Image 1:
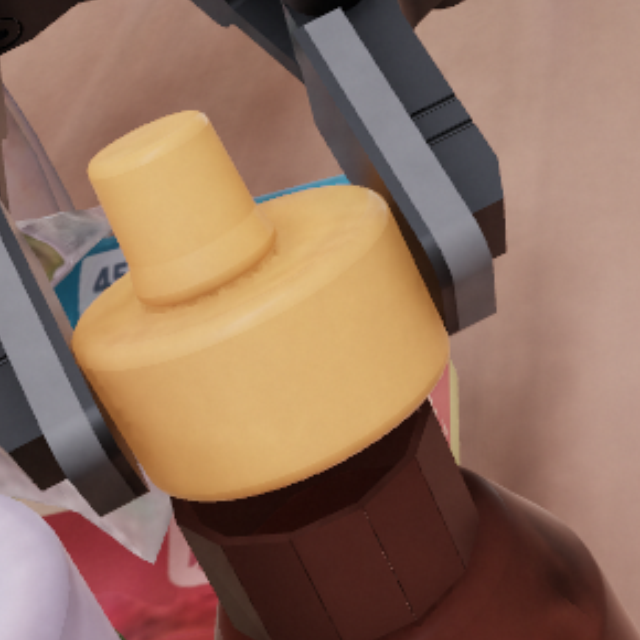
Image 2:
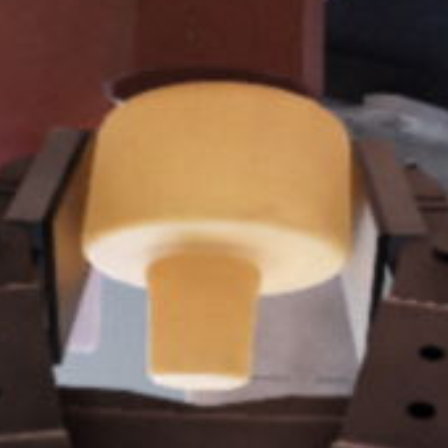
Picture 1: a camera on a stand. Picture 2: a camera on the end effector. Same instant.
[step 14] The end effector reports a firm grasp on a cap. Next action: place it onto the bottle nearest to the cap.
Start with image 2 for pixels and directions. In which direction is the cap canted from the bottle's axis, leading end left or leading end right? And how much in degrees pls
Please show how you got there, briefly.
Leading end at (224, 136)
30 mm back along its center line: (218, 319)
If it were straight, that would be at (216, 325)
The difference has a component of 1.1 px right
At about 6.6 px/mm, that's 1.1 / 6.6 = 0.2 mm
Its back end leans asin(0.2 / 30) = 0° that way
So: 0°
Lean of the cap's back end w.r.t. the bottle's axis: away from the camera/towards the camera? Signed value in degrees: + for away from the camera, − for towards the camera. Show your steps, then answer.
If it were straight, the cap would be seen about 77° from end-on
It's seen about 65° from end-on
Its back end leans 77 - 65 = 12° towards the camera, so its leading end points away from the camera
So: -12
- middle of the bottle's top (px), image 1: (295, 443)
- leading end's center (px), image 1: (301, 411)
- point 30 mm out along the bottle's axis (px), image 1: (200, 251)
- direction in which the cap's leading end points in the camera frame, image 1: [0.42, 0.87, 0.26]
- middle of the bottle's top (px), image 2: (211, 97)
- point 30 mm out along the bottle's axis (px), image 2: (203, 286)
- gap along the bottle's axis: 5.7 mm
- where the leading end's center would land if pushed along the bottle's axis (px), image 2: (225, 102)
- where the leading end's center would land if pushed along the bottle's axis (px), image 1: (318, 446)
